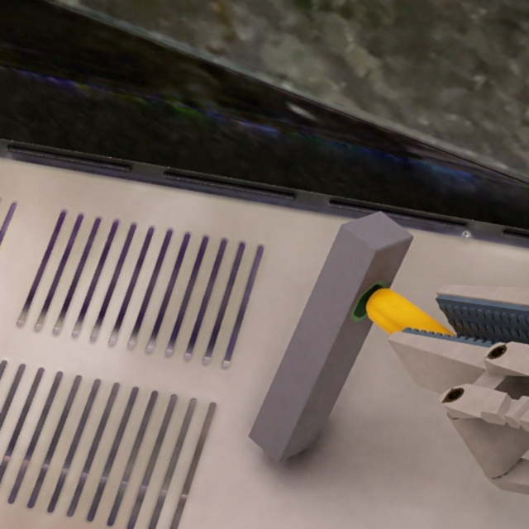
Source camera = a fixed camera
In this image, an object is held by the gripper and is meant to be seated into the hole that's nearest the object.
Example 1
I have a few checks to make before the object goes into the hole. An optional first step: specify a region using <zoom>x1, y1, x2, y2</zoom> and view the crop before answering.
<zoom>340, 240, 450, 350</zoom>
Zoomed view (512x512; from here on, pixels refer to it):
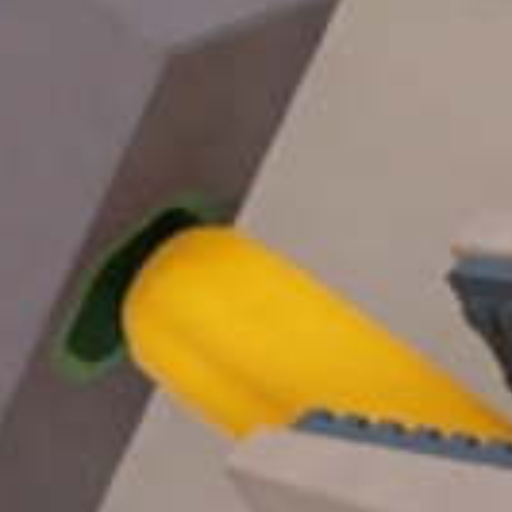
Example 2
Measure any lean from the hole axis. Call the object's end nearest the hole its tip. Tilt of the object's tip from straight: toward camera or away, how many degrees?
Away, 3.7°
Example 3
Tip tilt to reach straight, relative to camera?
3.7° toward the camera.
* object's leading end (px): (160, 277)
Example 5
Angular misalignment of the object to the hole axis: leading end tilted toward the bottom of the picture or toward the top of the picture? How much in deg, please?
down, 1.8°
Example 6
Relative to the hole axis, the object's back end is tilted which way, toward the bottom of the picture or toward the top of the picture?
up
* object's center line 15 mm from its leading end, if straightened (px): (313, 399)
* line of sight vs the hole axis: 68.7°
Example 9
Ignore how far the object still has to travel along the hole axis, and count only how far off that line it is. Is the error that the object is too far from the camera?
No
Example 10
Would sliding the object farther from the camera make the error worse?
No
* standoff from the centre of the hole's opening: 2 mm
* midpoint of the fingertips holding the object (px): (452, 449)
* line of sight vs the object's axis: 65.1°
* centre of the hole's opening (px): (134, 285)
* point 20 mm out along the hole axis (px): (337, 447)
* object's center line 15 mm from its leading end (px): (314, 391)
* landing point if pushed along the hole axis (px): (135, 257)
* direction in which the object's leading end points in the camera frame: [-0.69, -0.53, 0.49]
